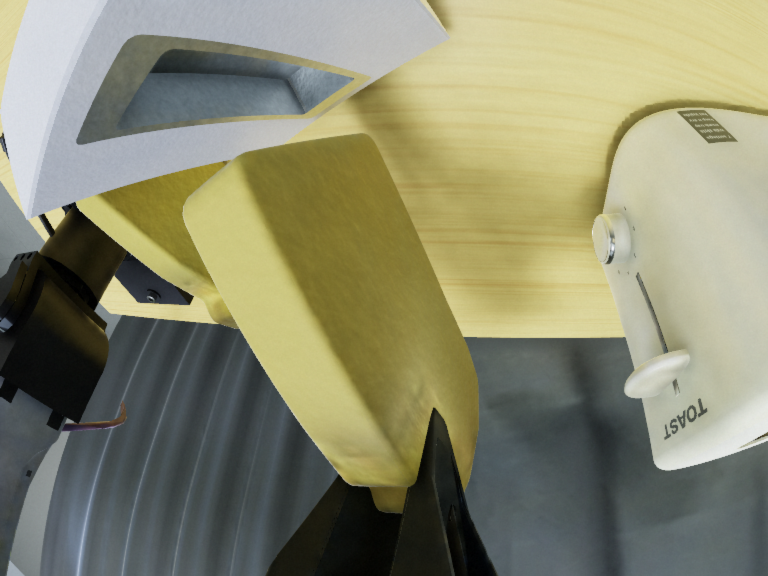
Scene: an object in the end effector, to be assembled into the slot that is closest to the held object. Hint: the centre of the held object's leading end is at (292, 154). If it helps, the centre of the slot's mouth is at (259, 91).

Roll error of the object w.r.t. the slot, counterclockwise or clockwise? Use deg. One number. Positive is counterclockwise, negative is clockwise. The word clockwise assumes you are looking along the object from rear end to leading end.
-1
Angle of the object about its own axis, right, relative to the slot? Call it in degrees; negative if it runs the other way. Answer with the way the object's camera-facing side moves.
+1
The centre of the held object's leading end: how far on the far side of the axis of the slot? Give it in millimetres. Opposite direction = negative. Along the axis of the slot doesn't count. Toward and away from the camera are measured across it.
+11
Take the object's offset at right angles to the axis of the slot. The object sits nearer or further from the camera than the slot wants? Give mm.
Further, 11 mm.
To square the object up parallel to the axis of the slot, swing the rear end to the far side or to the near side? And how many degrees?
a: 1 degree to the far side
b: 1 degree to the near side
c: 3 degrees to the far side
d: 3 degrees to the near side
d
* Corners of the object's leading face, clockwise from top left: (179, 199), (236, 151), (368, 130), (320, 157)
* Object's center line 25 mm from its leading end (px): (326, 222)
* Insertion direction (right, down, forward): [-0.45, -0.86, -0.23]
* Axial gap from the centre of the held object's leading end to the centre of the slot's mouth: 21 mm
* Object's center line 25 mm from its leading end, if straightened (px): (327, 221)
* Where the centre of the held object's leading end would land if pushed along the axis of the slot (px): (265, 103)
